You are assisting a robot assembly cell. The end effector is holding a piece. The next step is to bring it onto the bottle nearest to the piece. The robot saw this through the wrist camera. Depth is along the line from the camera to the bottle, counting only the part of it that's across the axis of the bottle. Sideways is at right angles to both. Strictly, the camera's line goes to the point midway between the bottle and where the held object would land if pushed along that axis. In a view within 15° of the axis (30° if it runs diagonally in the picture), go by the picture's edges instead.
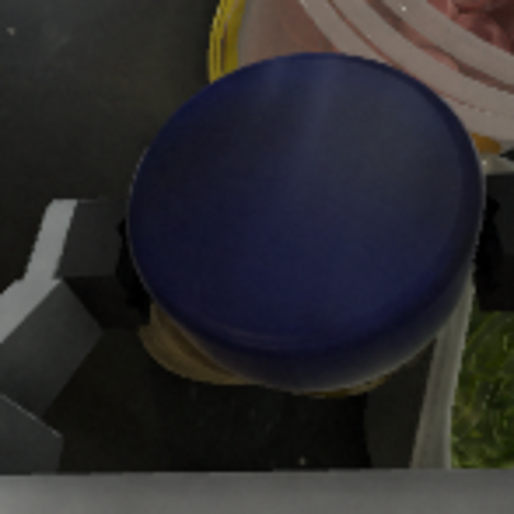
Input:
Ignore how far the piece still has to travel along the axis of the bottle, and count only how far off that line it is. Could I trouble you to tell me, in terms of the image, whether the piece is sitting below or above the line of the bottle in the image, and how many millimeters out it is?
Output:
Above, 10.5 mm
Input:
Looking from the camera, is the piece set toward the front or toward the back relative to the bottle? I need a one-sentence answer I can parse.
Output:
It is set toward the front.
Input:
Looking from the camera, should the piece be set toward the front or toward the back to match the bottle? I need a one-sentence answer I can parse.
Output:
It should be set toward the back.
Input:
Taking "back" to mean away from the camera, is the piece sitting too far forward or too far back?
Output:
too far forward
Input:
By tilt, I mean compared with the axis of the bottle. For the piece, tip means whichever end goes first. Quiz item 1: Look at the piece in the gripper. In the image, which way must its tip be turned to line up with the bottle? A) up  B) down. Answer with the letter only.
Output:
A
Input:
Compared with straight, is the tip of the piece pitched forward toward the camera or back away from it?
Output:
The tip is pitched back away from the camera.
